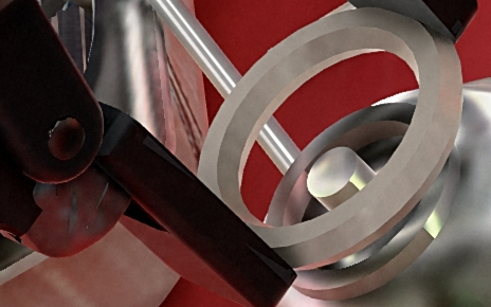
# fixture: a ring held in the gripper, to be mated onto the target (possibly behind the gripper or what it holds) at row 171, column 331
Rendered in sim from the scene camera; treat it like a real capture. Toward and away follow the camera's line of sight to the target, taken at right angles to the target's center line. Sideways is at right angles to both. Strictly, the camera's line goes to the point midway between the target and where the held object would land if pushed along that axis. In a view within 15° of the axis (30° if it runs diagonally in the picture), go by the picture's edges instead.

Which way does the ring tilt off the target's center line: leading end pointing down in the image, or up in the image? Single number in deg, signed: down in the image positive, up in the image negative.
1
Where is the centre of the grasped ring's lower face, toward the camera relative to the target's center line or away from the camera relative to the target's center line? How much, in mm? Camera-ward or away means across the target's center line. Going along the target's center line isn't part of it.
Toward, 3 mm
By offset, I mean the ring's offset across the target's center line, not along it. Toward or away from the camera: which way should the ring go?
Away from the camera
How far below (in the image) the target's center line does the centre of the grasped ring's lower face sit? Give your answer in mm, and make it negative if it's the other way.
-3
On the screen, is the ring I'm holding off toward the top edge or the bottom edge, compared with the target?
top
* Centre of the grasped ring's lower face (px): [339, 148]
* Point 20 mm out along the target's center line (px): [244, 88]
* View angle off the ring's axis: 51°
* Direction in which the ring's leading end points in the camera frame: [0.54, 0.53, 0.66]
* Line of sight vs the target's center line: 51°
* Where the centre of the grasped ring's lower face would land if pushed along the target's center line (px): [355, 164]
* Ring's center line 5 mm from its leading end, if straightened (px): [318, 128]
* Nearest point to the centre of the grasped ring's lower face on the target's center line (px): [315, 156]
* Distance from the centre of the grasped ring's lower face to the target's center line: 4 mm
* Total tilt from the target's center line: 1°
